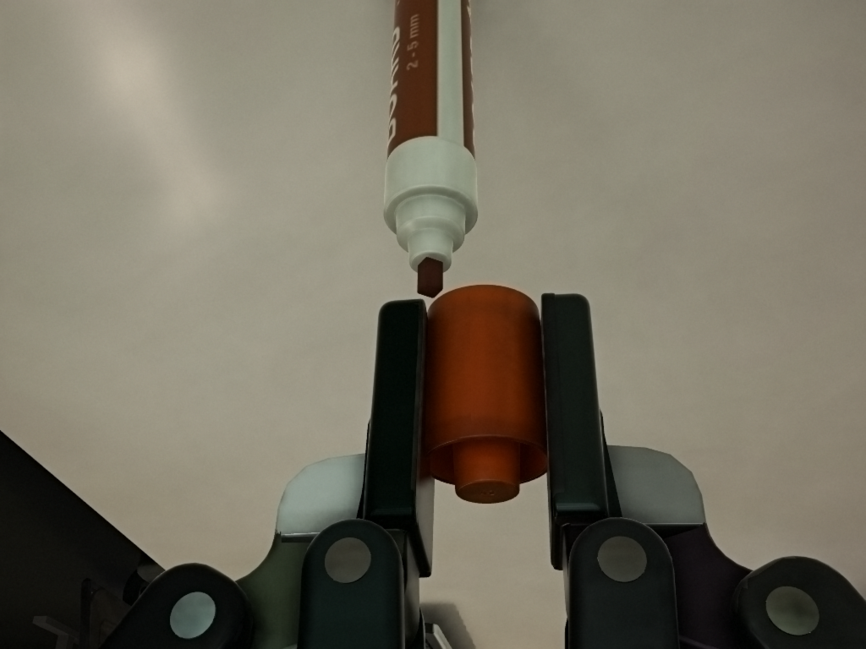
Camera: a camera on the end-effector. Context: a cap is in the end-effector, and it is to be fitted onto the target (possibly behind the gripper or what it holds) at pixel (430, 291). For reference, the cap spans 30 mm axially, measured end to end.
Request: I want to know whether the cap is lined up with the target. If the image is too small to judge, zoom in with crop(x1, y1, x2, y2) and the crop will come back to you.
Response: crop(300, 100, 690, 490)
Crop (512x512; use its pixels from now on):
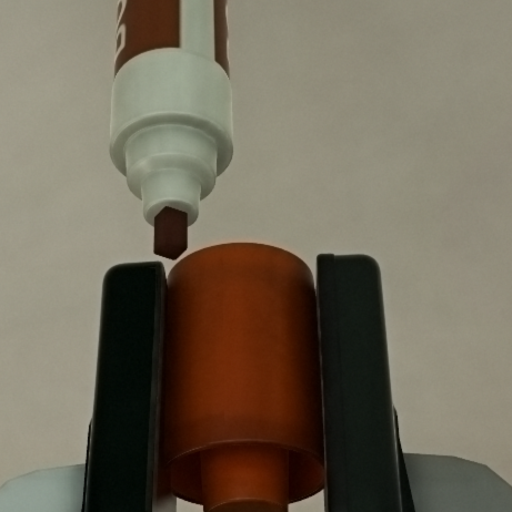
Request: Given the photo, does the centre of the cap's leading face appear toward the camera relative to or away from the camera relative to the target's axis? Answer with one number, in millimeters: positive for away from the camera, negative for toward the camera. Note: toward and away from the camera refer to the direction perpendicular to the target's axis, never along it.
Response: -9.1
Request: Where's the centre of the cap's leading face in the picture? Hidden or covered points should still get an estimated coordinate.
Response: [239, 282]
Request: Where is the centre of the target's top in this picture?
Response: [170, 251]
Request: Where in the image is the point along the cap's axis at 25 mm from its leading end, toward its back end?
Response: [244, 471]
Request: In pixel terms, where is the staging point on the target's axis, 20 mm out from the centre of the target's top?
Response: [169, 383]
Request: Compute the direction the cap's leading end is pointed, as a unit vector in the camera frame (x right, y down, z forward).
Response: [0.01, -0.85, 0.53]
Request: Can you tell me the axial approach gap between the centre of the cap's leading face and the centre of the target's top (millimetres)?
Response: 10.8 mm
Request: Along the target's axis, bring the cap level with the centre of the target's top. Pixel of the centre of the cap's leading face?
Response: [237, 211]
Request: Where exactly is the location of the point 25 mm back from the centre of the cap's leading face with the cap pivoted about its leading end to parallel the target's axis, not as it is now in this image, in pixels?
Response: [245, 471]
